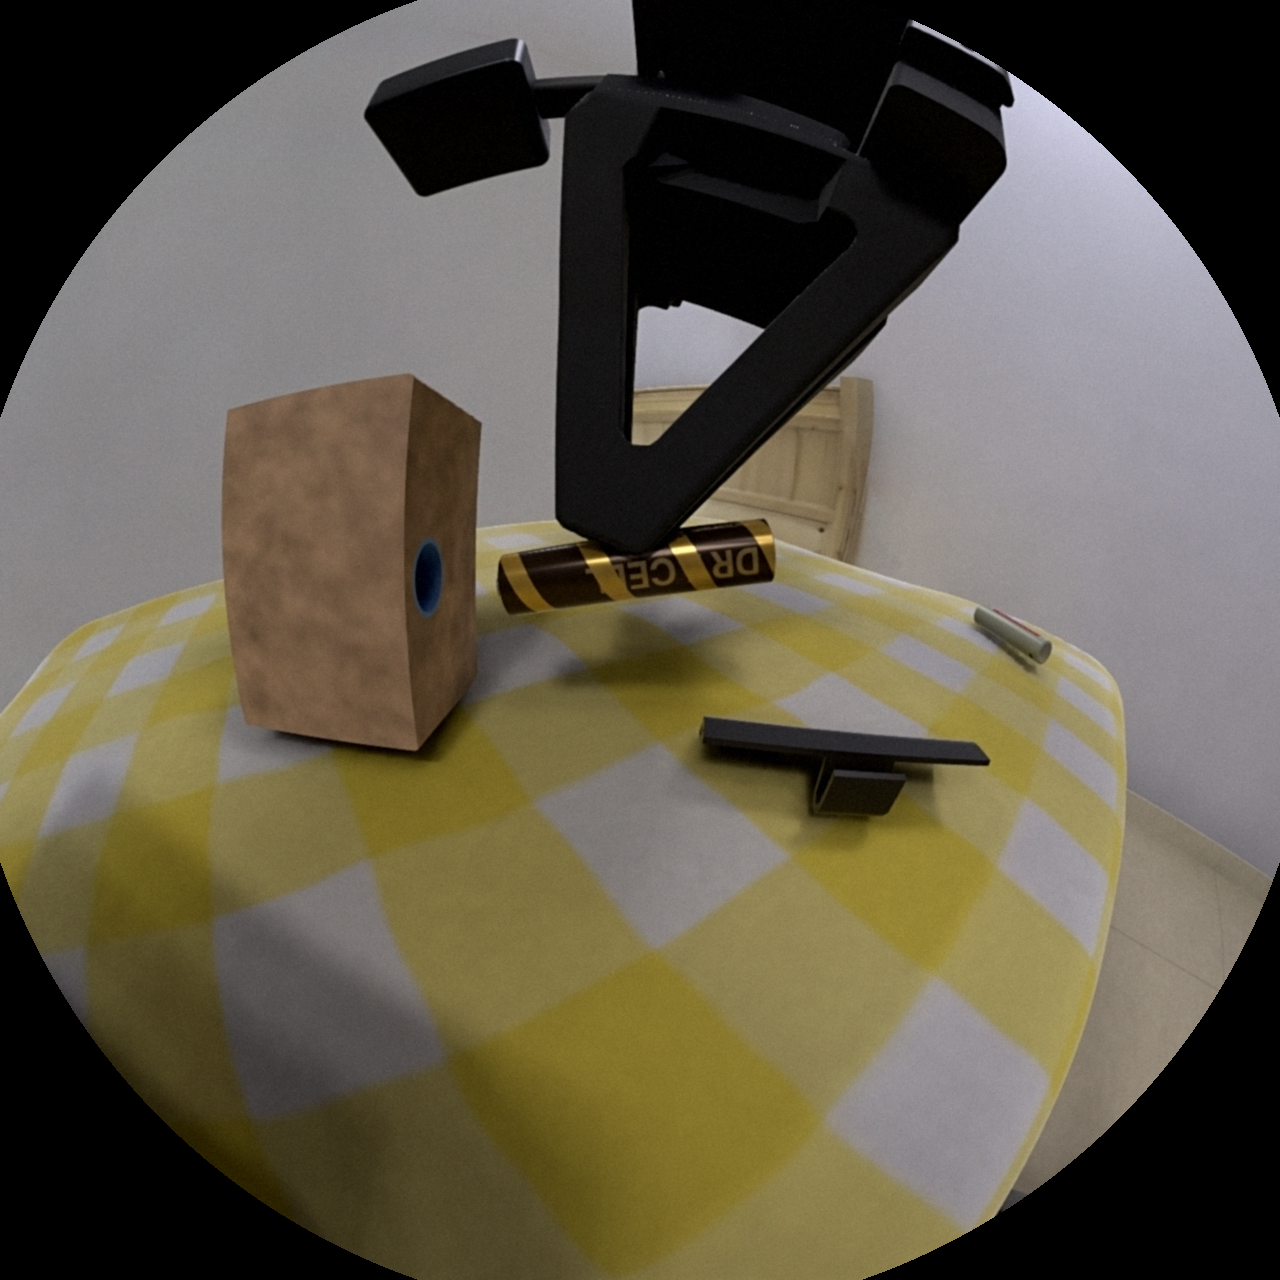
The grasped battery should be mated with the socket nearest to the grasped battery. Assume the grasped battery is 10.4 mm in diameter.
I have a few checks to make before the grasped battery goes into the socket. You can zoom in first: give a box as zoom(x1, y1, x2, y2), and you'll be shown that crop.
zoom(390, 380, 750, 740)
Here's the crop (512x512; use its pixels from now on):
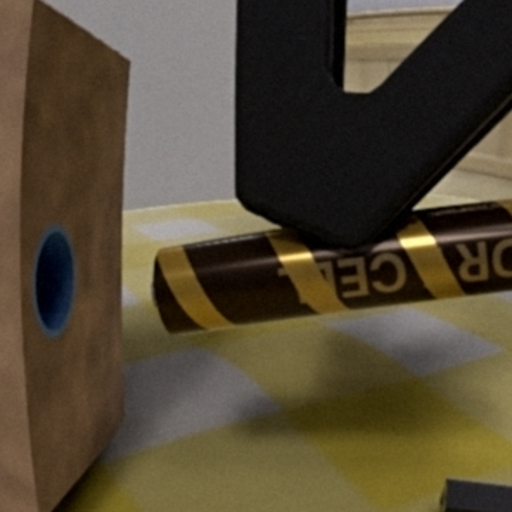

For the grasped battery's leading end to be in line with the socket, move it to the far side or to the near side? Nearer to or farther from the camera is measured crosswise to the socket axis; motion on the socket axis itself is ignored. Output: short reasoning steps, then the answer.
Leading end at (156, 294), socket at (55, 281)
Gap along the axis ≈ 12.6 mm
Pushed straight in, it lands at (58, 291)
Its miss has a component of 3.0 px to the far side
Scale that way ≈ 3.13 px/mm
Offset = 3.0 / 3.13 = 1.0 mm
Answer: near side

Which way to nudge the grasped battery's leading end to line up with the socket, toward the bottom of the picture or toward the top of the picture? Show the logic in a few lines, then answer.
Leading end at (156, 294), socket at (55, 281)
Gap along the axis ≈ 12.6 mm
Pushed straight in, it lands at (58, 291)
Its miss has a component of 10.3 px toward the bottom of the picture
Scale that way ≈ 8.36 px/mm
Offset = 10.3 / 8.36 = 1.2 mm
Answer: up

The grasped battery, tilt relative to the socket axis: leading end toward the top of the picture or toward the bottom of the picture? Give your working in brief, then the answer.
Leading end at (156, 294)
30 mm back along its center line: (414, 256)
If it were straight, that would be at (413, 305)
The difference has a component of 48.4 px toward the top of the picture
At about 8.79 px/mm, that's 48.4 / 8.79 = 5.5 mm
Its tail end leans asin(5.5 / 30) = 11° that way, so its leading end points toward the bottom of the picture
Answer: down

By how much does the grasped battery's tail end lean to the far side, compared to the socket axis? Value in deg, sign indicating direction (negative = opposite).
-6

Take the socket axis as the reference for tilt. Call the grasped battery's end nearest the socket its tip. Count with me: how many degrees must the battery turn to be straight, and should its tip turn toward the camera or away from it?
6 degrees, toward the camera.
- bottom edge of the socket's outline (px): (54, 330)
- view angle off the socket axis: 67 deg
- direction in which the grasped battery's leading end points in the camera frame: [-0.99, 0.13, 0.06]
